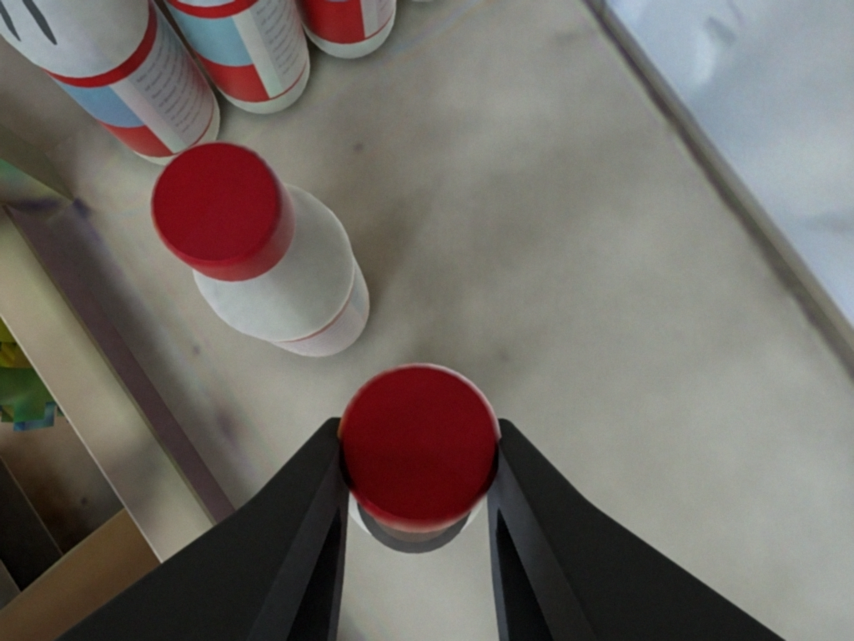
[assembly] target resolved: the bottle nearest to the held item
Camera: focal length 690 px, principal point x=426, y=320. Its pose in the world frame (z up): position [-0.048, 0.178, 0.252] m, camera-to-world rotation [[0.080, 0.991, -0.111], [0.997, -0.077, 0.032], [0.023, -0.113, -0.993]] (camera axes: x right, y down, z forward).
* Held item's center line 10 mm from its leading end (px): x=419, y=445

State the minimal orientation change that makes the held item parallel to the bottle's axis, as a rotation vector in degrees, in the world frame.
[1, 12, 0]

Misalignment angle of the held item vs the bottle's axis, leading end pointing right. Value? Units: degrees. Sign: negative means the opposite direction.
0
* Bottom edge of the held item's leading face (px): x=418, y=533

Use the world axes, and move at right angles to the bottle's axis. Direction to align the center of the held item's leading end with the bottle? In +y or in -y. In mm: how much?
-y, 1.1 mm
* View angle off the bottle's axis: 8 deg
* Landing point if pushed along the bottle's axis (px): x=418, y=449

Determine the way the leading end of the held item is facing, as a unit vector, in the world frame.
[0.20, -0.01, -0.98]
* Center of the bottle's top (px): x=415, y=492

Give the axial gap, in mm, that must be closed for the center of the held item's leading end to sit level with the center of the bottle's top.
Can't tell exactly when looking along the axis: roughly 4 to 18 mm. A side view would settle it.

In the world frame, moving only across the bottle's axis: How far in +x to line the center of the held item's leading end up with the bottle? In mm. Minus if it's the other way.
7.5
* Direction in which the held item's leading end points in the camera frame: [-0.02, 0.31, 0.95]

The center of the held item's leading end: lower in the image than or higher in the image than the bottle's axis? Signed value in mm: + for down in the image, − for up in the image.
-7.6

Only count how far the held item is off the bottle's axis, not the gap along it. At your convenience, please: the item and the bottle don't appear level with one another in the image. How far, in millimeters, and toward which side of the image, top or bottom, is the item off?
Toward the top, 7.6 mm

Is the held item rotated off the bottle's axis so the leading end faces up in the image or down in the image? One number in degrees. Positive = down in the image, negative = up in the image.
12

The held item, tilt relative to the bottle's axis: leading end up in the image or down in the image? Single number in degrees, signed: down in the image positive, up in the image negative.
12
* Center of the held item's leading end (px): x=418, y=453

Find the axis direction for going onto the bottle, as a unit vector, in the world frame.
[0.00, 0.00, -1.00]
